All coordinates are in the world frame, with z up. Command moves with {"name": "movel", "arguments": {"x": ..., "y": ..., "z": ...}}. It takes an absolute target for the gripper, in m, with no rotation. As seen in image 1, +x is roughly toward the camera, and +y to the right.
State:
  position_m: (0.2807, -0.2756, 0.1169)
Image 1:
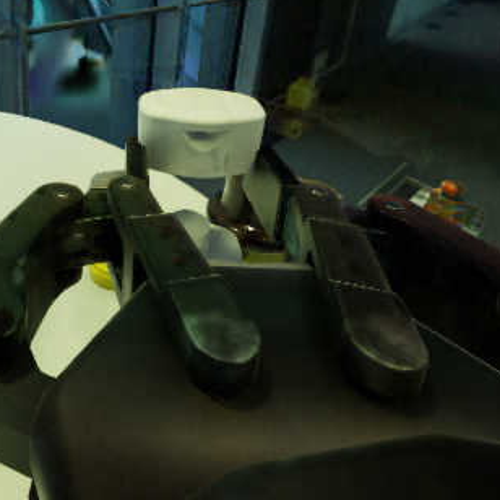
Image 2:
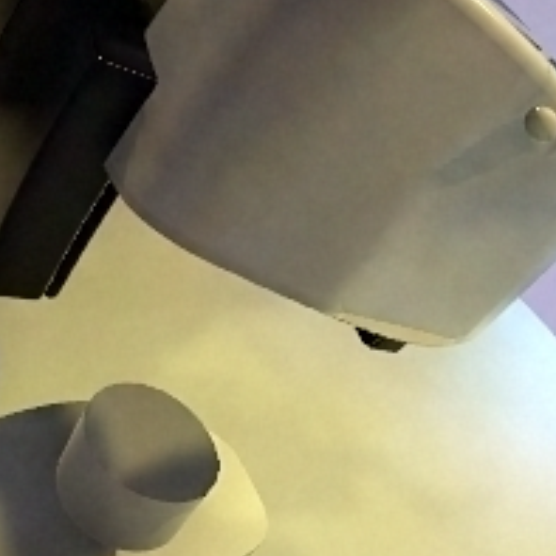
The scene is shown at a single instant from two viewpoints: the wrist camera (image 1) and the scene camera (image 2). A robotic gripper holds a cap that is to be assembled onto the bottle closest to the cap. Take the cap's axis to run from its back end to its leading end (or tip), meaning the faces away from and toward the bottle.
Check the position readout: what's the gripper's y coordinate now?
-0.2756
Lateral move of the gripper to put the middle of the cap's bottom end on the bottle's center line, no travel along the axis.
{"name": "movel", "arguments": {"x": 0.2812, "y": -0.2757, "z": 0.1169}}
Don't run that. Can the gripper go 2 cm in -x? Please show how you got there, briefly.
Now at (0.2807, -0.2756, 0.1169)
Move by (-0.0200, 0.0000, 0.0000)
x: 0.2807 - 0.0200 = 0.2607
y: -0.2756 + 0.0000 = -0.2756
z: 0.1169 + 0.0000 = 0.1169
=> {"name": "movel", "arguments": {"x": 0.2607, "y": -0.2756, "z": 0.1169}}
